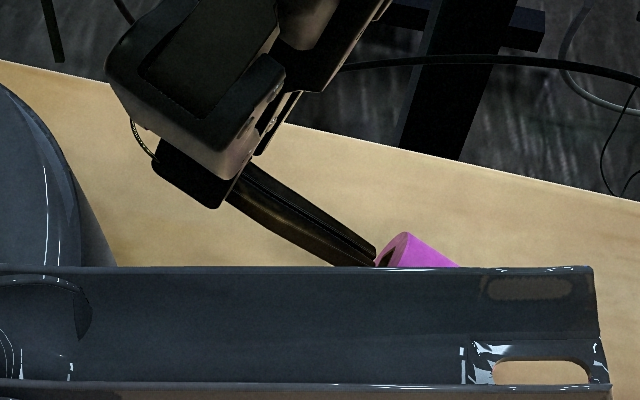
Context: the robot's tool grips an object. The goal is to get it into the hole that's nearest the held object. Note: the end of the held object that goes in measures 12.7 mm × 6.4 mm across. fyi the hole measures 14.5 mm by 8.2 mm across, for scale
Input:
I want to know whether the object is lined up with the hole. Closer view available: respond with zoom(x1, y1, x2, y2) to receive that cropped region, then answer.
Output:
zoom(260, 140, 460, 340)
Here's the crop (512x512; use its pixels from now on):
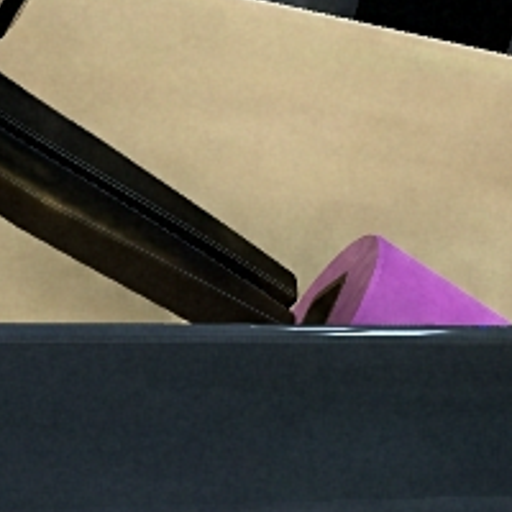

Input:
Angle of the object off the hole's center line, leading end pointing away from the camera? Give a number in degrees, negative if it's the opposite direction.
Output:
+1

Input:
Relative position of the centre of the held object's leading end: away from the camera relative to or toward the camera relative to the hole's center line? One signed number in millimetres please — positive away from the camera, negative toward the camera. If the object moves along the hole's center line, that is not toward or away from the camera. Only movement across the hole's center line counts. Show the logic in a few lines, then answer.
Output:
Leading end at [286, 326], hole at [304, 341]
Gap along the axis ≈ 2.1 mm
Pushed straight in, it lands at [301, 336]
Its miss has a component of 4.8 px away from the camera
Scale that way ≈ 2.06 px/mm
Offset = 4.8 / 2.06 = 2.3 mm
Final answer: +2.3

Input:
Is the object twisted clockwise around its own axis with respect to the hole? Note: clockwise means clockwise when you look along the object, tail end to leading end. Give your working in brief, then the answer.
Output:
Across its leading end, its midline runs from [270, 342] to [302, 310]
Matched to the hole, that would run from [273, 335] to [299, 317]
So it's rolled about 19° counterclockwise
Final answer: No

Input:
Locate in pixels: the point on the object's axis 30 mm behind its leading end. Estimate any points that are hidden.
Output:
[63, 176]

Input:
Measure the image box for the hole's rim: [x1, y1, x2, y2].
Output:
[266, 284, 340, 400]

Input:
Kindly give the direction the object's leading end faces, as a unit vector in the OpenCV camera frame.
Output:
[0.82, 0.55, 0.16]

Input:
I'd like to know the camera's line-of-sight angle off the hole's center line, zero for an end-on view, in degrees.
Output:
77 degrees

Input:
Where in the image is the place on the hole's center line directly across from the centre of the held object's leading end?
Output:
[289, 331]

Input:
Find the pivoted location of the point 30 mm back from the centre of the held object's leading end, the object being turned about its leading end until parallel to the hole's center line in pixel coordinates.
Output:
[60, 179]

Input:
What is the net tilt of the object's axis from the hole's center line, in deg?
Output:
1 degree
